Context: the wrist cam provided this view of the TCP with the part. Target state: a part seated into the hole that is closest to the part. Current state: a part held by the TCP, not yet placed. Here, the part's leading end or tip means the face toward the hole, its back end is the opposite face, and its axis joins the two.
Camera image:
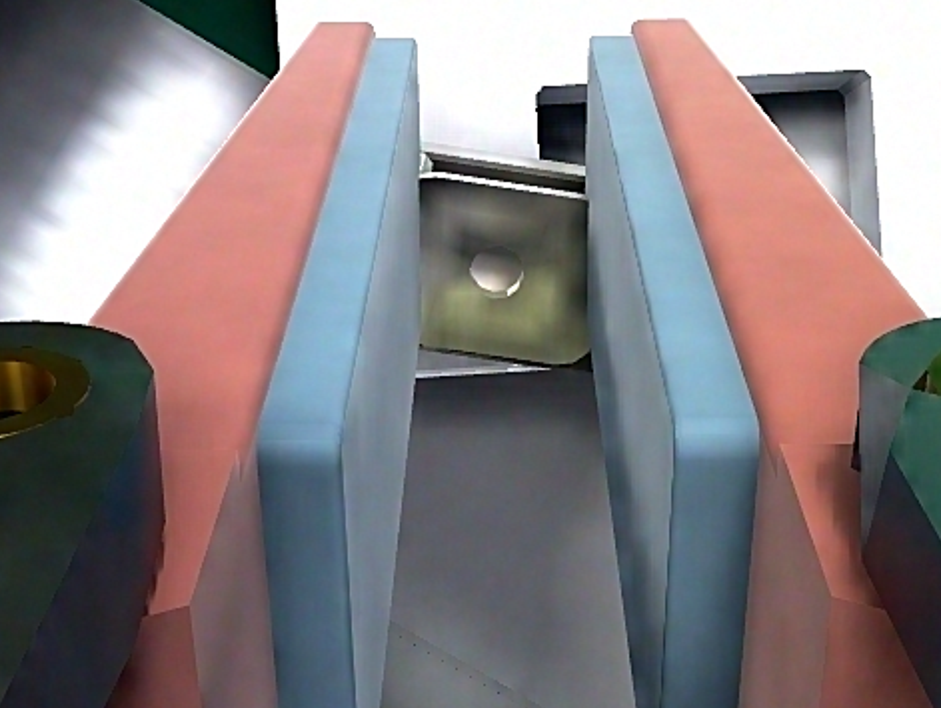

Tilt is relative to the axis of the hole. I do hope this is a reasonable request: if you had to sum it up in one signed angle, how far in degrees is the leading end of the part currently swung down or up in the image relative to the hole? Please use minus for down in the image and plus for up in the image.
+19°
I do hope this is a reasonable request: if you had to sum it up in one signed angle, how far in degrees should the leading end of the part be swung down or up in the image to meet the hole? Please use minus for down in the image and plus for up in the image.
-19°
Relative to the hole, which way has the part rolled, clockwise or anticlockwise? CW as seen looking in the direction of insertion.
clockwise
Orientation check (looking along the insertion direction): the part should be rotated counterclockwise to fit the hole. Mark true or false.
True
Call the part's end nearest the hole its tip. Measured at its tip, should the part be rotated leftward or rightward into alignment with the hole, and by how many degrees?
Leftward, 3°
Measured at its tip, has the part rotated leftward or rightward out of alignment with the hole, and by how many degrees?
Rightward, 3°
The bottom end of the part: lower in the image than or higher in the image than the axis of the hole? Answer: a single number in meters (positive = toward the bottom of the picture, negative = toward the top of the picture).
0.007
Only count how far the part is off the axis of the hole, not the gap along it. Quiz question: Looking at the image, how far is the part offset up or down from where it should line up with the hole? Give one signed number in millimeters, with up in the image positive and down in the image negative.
-7 mm
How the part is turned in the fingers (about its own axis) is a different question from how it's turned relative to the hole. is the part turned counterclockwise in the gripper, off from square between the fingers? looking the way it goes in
no
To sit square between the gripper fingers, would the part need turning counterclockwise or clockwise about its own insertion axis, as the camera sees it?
Counterclockwise
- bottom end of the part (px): (481, 248)
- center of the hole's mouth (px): (710, 180)
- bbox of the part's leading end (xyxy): [303, 126, 665, 364]
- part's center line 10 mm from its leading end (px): (480, 278)
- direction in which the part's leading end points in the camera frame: [0.01, -0.33, 0.95]
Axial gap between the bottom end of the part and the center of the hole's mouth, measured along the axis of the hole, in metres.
Hard to tell when looking along the axis: about 0.000 to 0.009 m. A side view would help.
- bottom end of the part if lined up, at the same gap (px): (726, 167)
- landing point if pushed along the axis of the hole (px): (477, 256)
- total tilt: 19 degrees
